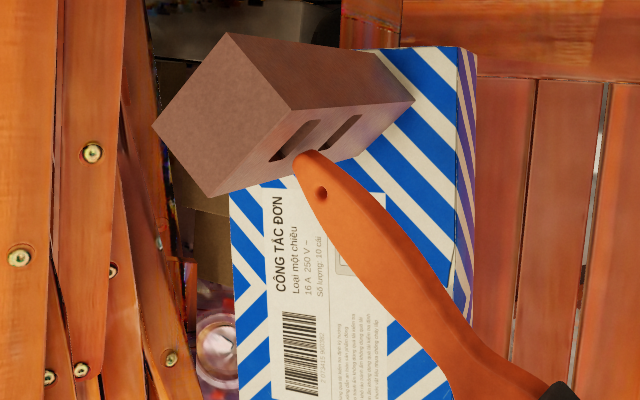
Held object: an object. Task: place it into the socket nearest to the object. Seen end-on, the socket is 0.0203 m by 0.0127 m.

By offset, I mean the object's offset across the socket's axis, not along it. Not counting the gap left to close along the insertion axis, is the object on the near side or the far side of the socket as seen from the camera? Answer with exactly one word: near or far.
far
